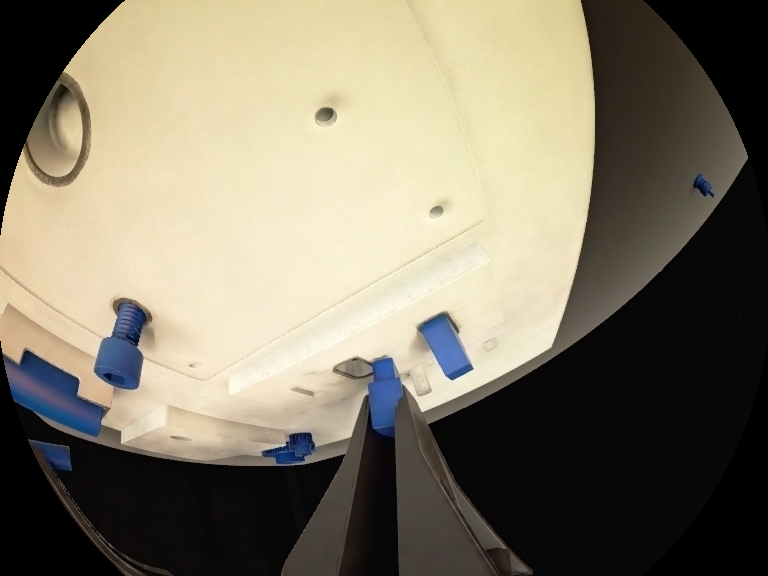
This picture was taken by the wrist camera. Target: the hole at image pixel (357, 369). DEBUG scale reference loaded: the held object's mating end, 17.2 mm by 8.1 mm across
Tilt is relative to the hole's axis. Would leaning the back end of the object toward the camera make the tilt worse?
Yes
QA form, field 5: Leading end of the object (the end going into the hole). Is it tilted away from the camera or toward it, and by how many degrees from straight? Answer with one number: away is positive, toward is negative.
5°
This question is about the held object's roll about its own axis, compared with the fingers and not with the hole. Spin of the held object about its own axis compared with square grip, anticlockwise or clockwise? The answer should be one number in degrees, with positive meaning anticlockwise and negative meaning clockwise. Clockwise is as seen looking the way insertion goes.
-16
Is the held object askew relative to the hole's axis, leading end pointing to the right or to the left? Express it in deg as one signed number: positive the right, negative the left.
7
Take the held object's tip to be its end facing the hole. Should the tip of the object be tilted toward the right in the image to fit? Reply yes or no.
no
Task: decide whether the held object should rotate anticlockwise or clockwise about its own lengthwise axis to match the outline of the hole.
Anticlockwise
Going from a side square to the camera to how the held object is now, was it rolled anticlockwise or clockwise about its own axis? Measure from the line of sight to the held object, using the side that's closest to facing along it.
Anticlockwise
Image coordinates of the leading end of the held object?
[386, 368]
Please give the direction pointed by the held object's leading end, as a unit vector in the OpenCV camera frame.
[-0.13, -0.72, 0.69]
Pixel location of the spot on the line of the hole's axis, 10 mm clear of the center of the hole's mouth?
[363, 392]
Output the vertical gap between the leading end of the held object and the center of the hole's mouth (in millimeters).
3.1 mm
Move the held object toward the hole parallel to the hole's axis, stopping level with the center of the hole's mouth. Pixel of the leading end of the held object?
[384, 362]
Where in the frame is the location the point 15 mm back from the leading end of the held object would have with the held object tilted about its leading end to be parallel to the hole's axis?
[396, 403]
